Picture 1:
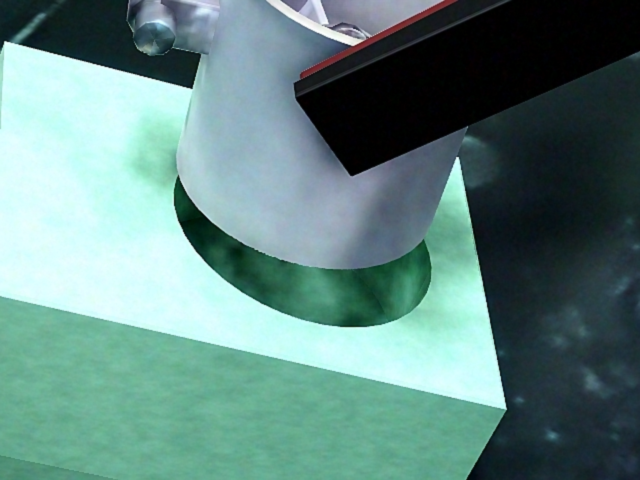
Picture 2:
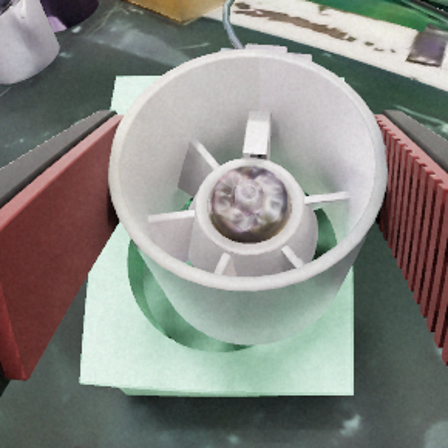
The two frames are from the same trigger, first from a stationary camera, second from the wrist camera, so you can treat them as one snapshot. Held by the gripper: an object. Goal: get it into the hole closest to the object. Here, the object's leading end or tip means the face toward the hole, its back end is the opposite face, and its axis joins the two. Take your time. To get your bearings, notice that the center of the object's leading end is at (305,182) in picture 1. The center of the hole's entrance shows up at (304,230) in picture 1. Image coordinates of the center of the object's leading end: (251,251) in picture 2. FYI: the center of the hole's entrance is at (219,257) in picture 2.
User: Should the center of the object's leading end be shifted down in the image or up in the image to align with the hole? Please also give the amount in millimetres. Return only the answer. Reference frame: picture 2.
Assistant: Down, 0.5 mm
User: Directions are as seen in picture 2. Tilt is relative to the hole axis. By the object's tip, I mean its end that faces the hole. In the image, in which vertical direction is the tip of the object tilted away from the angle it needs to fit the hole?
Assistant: Down
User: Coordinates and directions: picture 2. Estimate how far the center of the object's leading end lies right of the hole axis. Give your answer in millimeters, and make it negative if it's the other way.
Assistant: 9.9
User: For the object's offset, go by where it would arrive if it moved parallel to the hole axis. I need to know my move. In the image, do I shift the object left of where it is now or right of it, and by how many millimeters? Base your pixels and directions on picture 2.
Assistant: Left of it, 9.9 mm
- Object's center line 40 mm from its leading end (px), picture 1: (353,29)
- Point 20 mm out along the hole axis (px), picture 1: (338,158)
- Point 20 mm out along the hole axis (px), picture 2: (213,239)
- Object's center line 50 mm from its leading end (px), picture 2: (247,165)
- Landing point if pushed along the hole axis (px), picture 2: (251,255)
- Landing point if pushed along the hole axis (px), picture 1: (297,199)
